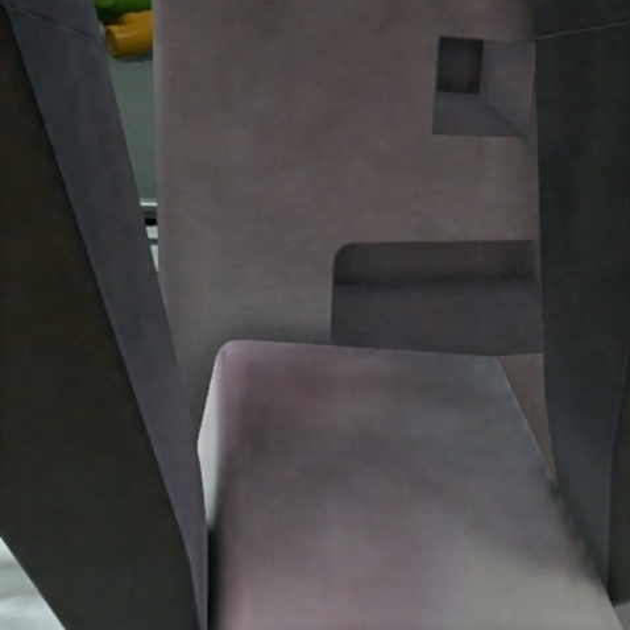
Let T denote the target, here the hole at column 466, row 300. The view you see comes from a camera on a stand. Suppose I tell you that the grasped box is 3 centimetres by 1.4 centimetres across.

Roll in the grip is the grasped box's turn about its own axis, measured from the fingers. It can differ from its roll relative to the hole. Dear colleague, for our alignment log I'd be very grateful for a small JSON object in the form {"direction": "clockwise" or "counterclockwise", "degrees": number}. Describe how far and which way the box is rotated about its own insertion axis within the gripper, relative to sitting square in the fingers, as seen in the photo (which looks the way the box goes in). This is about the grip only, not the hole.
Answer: {"direction": "clockwise", "degrees": 15}
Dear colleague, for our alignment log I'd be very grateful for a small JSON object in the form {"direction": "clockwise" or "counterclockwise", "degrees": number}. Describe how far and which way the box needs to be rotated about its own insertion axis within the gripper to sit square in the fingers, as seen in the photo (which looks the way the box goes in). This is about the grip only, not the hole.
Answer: {"direction": "counterclockwise", "degrees": 15}
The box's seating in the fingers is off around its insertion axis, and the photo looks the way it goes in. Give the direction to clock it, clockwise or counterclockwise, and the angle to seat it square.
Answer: counterclockwise, 15°
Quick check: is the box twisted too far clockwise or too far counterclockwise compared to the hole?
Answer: clockwise
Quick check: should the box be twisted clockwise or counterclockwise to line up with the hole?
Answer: counterclockwise
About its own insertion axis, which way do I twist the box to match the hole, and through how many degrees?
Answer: Counterclockwise, through 10 degrees.
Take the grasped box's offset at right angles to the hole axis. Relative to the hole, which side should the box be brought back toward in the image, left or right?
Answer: Right
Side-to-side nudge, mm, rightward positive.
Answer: 15 mm
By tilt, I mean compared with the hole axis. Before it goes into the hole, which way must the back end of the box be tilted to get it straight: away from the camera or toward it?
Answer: The back end must be tilted 5° toward the camera.
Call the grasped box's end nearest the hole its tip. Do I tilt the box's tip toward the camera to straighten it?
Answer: No.
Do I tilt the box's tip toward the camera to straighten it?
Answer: No.
